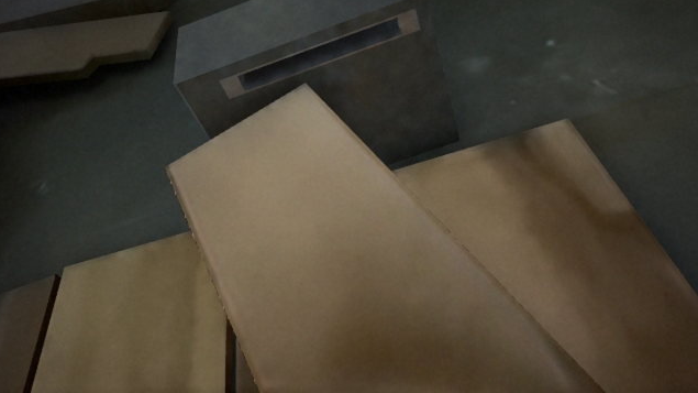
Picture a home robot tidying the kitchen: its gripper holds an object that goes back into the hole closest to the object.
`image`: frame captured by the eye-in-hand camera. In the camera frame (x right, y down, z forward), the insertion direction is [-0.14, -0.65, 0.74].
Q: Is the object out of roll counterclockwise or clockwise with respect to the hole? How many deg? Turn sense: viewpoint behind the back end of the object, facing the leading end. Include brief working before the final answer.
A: Across its leading end, its midline runs from x=167, y=171 to x=308, y=87
Matched to the hole, that would run from x=167, y=171 to x=308, y=88
So it's rolled about 1° counterclockwise
=> Counterclockwise, 1°

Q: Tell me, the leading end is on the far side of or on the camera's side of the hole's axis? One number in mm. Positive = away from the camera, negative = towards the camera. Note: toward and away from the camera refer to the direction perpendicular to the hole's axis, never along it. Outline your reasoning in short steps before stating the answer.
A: Leading end at x=239, y=129, hole at x=319, y=55
Gap along the axis ≈ 11.3 mm
Pushed straight in, it lands at x=238, y=108
Its miss has a component of 43.0 px away from the camera
Scale that way ≈ 2.45 px/mm
Offset = 43.0 / 2.45 = 17.6 mm
=> 17.6

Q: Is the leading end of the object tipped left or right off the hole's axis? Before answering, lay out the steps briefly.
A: Leading end at x=239, y=129
50 mm back along its center line: x=296, y=214
If it were straight, that would be at x=244, y=243
The difference has a component of 55.8 px right
At about 3.7 px/mm, that's 55.8 / 3.7 = 15.1 mm
Its back end leans asin(15.1 / 50) = 18° that way, so its leading end points left
=> Left

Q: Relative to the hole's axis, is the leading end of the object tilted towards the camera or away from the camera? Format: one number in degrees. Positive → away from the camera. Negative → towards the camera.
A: 7

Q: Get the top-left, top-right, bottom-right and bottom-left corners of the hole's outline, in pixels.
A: x=237, y=76, x=397, y=17, x=402, y=34, x=245, y=91
